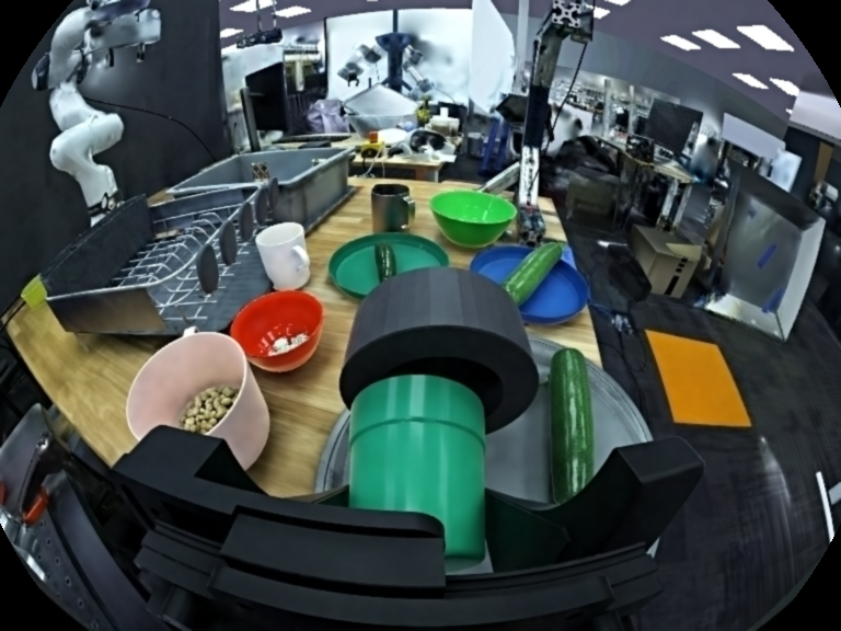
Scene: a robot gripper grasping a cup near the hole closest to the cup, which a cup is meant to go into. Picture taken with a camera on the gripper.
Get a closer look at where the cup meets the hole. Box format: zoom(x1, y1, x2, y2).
zoom(260, 320, 540, 600)
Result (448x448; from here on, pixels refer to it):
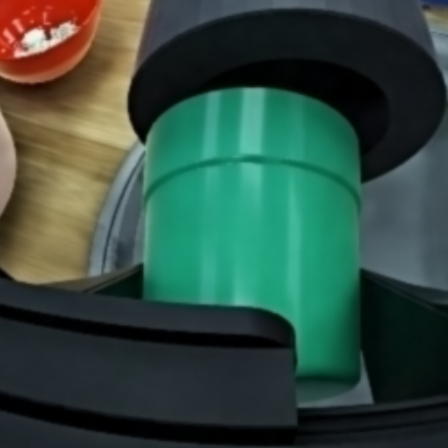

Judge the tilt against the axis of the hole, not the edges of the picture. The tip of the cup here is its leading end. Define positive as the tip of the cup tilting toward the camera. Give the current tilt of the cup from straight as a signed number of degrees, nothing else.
-4

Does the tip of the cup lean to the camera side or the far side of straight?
It leans to the far side, by 4°.

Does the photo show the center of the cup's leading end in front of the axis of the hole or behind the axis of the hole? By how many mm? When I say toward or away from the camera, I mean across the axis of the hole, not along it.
behind, 1 mm

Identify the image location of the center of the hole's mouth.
[287, 127]

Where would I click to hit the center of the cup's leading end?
[252, 157]

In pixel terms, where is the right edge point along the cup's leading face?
[357, 154]

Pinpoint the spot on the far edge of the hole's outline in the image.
[285, 176]

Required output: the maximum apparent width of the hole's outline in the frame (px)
208 px

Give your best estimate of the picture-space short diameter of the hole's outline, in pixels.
117 px

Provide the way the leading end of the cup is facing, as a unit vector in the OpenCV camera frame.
[0.00, -0.60, 0.80]

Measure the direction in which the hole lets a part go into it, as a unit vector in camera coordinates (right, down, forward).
[0.02, -0.66, 0.75]

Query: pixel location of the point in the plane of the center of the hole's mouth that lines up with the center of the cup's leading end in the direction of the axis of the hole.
[253, 129]

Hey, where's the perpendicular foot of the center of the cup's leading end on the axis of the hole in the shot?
[288, 155]
